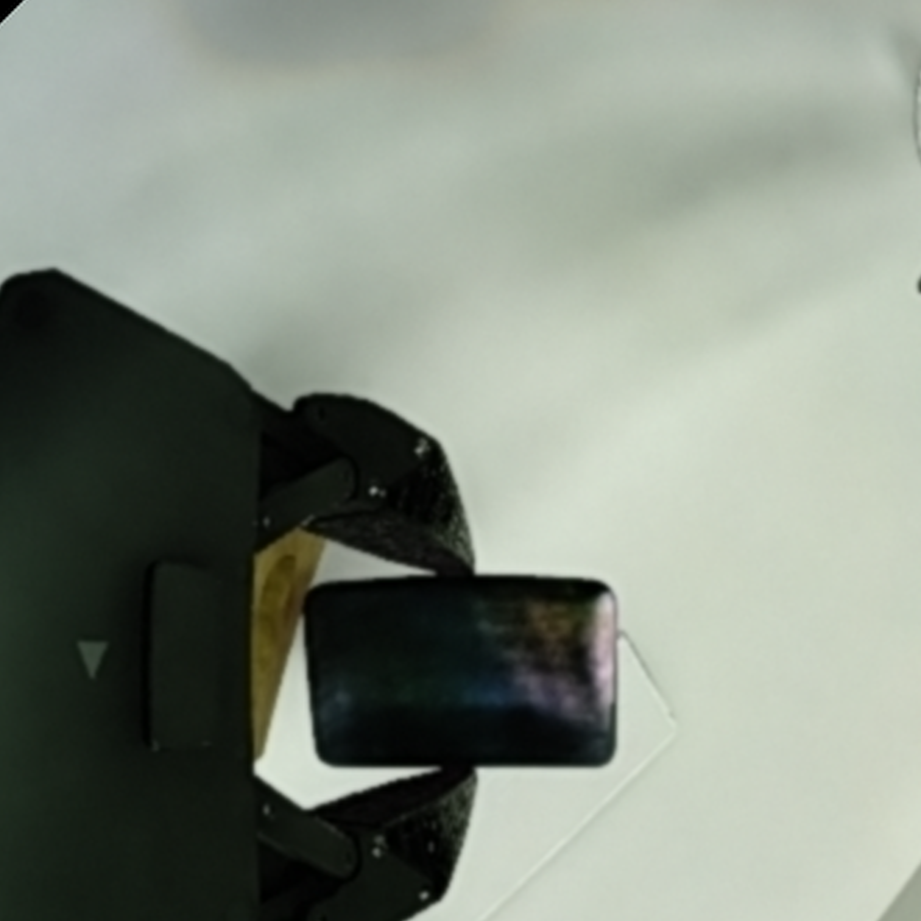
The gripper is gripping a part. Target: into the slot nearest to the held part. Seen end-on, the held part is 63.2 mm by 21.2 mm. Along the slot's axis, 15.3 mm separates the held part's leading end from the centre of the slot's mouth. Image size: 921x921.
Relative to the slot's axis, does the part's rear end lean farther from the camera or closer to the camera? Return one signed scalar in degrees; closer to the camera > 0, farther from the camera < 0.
12
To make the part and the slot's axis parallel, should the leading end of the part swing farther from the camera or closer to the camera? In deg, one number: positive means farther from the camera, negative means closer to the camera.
-12
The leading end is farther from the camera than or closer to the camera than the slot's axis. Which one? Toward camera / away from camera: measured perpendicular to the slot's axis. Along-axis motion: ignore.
farther
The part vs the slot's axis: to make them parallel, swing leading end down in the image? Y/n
no
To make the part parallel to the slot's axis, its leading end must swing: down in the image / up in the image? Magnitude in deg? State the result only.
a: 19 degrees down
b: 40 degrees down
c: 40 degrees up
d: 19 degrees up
d
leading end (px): (309, 672)
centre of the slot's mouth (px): (256, 656)
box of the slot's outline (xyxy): [222, 554, 296, 755]
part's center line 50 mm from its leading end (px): (450, 672)
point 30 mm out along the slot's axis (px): (339, 689)
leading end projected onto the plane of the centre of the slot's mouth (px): (271, 657)
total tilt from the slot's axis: 22 degrees
